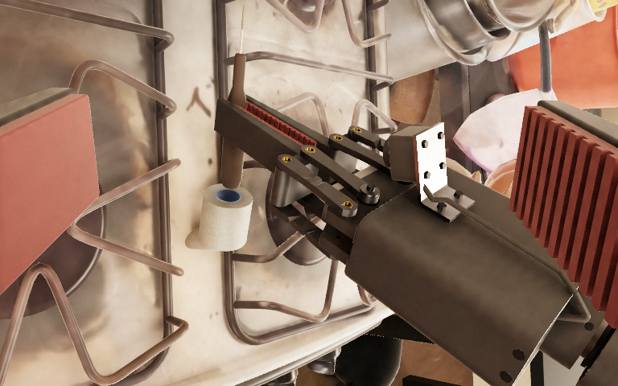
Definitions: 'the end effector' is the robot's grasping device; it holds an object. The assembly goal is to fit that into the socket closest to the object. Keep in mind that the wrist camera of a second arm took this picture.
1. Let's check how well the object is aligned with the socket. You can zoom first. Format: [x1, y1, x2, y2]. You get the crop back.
[170, 130, 270, 230]
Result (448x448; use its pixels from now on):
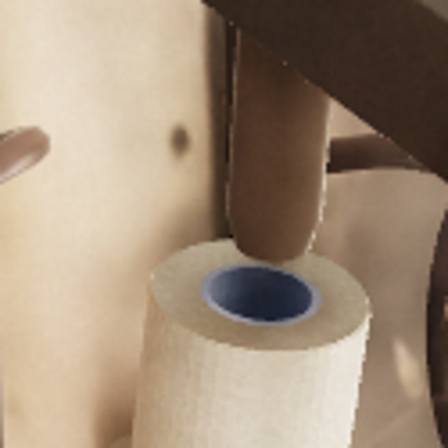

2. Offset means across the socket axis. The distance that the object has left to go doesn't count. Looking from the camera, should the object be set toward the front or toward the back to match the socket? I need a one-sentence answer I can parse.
It should be set toward the back.

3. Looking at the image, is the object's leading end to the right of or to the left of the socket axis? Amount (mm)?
0.7 mm right

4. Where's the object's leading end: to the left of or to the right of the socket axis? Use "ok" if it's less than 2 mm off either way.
ok

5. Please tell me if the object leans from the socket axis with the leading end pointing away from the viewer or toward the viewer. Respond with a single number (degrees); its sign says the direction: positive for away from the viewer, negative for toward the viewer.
1

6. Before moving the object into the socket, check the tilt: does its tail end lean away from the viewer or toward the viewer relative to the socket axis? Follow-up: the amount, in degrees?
1 deg toward
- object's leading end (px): [271, 248]
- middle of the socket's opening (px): [260, 293]
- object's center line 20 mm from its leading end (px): [279, 135]
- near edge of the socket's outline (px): [257, 320]
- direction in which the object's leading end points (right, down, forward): [-0.13, 0.85, 0.50]
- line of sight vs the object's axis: 60 deg
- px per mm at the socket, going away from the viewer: 3.1

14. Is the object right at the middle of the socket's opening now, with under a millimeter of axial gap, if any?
no
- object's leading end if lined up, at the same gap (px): [267, 240]
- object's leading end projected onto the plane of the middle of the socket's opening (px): [264, 302]
